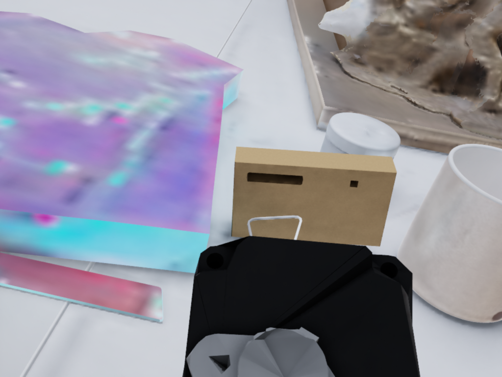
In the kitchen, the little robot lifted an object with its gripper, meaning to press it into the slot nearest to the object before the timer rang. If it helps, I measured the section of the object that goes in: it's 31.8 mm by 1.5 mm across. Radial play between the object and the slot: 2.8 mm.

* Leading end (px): [274, 216]
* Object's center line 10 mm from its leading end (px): [274, 226]
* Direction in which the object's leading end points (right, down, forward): [0.06, -0.51, 0.86]
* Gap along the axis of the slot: 51 mm
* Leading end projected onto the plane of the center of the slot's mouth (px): [274, 171]
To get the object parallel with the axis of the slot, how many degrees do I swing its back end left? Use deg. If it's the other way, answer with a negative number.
-1
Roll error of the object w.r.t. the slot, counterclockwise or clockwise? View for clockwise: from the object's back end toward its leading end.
Counterclockwise
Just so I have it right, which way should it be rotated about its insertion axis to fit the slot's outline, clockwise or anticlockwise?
Clockwise
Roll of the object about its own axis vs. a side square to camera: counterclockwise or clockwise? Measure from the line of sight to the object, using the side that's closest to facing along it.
Counterclockwise
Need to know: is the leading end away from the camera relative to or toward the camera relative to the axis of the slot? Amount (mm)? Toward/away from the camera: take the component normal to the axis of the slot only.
Toward, 6 mm
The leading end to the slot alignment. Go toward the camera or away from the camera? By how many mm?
Away, 6 mm
